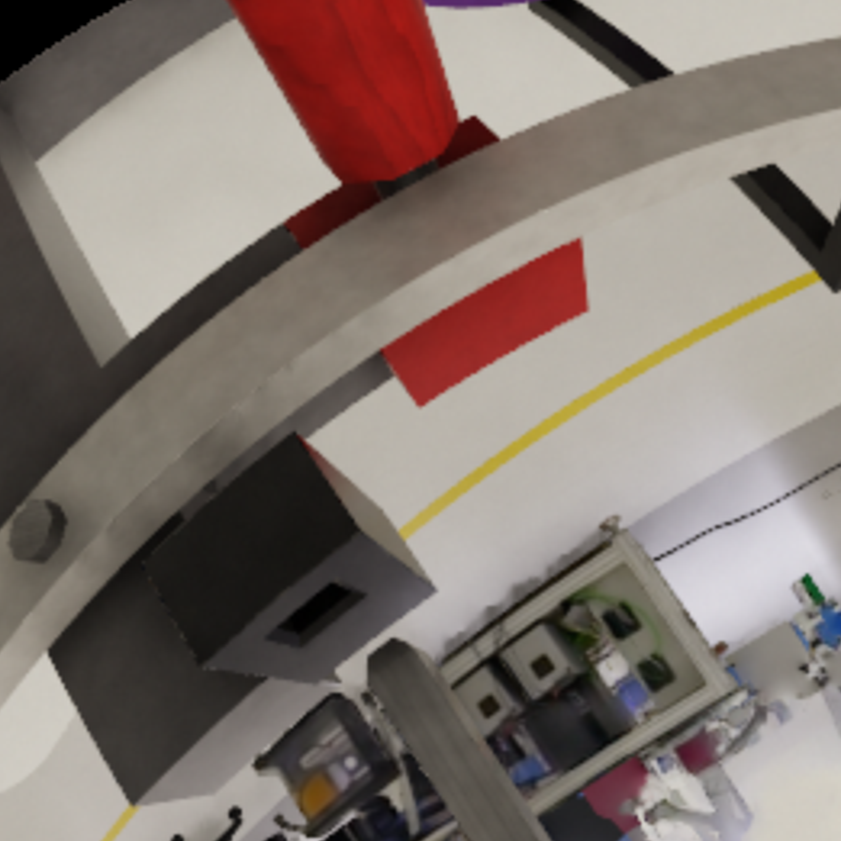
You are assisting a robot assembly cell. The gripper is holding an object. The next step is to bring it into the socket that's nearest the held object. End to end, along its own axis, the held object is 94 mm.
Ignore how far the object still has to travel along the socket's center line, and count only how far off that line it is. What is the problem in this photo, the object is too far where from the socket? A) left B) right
B
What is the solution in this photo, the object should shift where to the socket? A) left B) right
A
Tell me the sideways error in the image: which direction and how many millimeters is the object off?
Right, 6 mm
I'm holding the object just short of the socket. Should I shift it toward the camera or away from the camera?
I should shift it toward the camera.
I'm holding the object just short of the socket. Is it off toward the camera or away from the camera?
It's off away from the camera.
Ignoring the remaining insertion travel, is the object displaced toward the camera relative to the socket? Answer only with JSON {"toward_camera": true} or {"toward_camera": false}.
{"toward_camera": false}
